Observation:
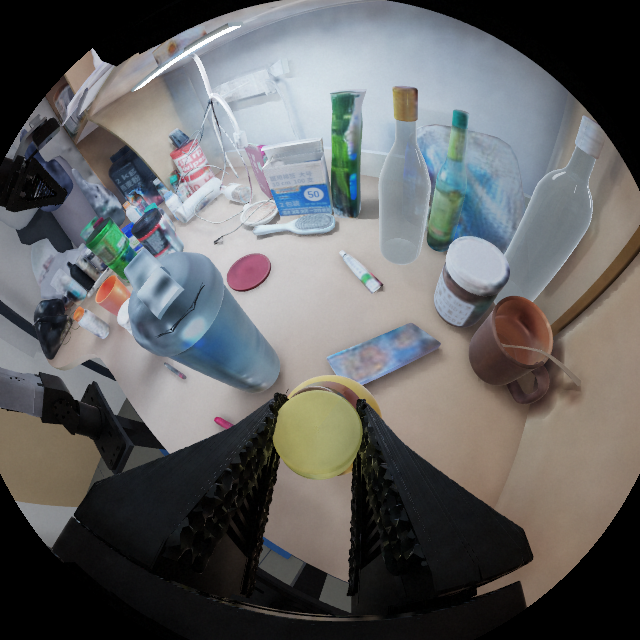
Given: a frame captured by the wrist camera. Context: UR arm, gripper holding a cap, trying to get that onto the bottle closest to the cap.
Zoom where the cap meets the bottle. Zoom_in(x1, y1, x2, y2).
zoom_in(240, 340, 430, 530)
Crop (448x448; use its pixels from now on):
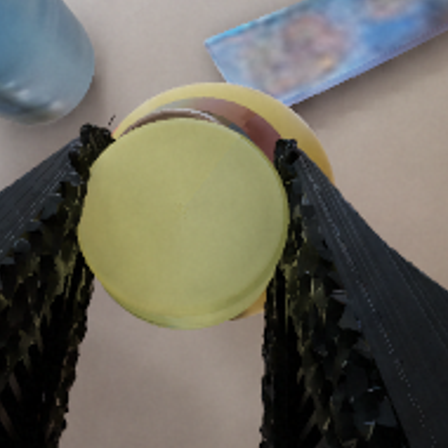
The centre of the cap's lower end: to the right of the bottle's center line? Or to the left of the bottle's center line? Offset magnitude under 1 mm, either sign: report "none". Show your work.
Leading end at (185, 239), bottle at (171, 176)
Gap along the axis ≈ 6.7 mm
Pushed straight on, it lands at (191, 239)
Its miss has a component of 20.7 px to the right
Scale that way ≈ 5.64 px/mm
Offset = 20.7 / 5.64 = 3.7 mm
Final answer: Right
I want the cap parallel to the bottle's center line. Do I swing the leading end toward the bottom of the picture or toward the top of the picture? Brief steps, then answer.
Leading end at (185, 239)
10 mm back along its center line: (183, 223)
If it were straight, that would be at (173, 238)
The difference has a component of 14.8 px toward the top of the picture
At about 6.62 px/mm, that's 14.8 / 6.62 = 2.2 mm
Its rear end leans asin(2.2 / 10) = 13° that way, so its leading end points toward the bottom of the picture
Final answer: Up
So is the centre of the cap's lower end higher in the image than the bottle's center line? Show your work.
Leading end at (185, 239), bottle at (171, 176)
Gap along the axis ≈ 6.7 mm
Pushed straight on, it lands at (191, 239)
Its miss has a component of 63.5 px toward the bottom of the picture
Scale that way ≈ 5.53 px/mm
Offset = 63.5 / 5.53 = 11.5 mm
Final answer: No
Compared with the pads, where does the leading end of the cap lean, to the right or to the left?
Right
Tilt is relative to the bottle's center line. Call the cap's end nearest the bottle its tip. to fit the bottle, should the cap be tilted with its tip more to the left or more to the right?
right
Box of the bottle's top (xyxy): [104, 109, 241, 245]
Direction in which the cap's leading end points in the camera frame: [0.03, 0.67, 0.74]
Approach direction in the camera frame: [0.16, 0.48, 0.86]
